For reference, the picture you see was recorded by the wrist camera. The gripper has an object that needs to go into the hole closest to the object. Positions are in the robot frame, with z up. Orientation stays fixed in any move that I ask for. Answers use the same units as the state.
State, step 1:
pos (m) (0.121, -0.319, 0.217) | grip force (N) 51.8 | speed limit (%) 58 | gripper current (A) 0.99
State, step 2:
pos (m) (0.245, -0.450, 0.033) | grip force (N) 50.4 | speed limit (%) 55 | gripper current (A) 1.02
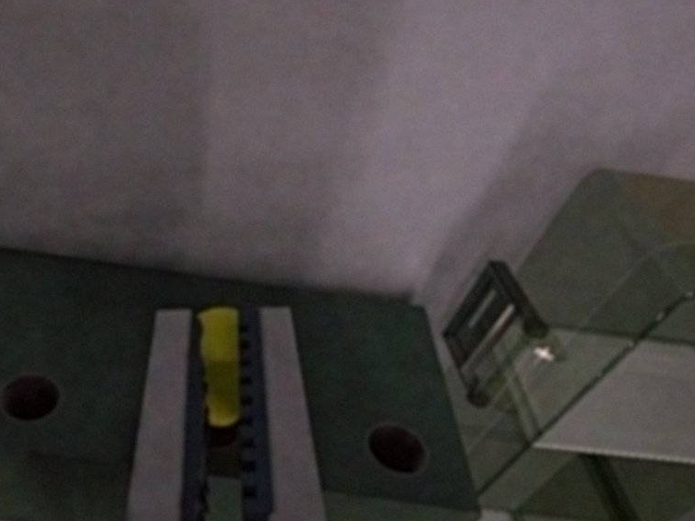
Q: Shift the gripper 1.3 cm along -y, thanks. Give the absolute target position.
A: (0.245, -0.463, 0.033)
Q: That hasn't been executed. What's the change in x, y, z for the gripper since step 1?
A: (0.124, -0.131, -0.184)
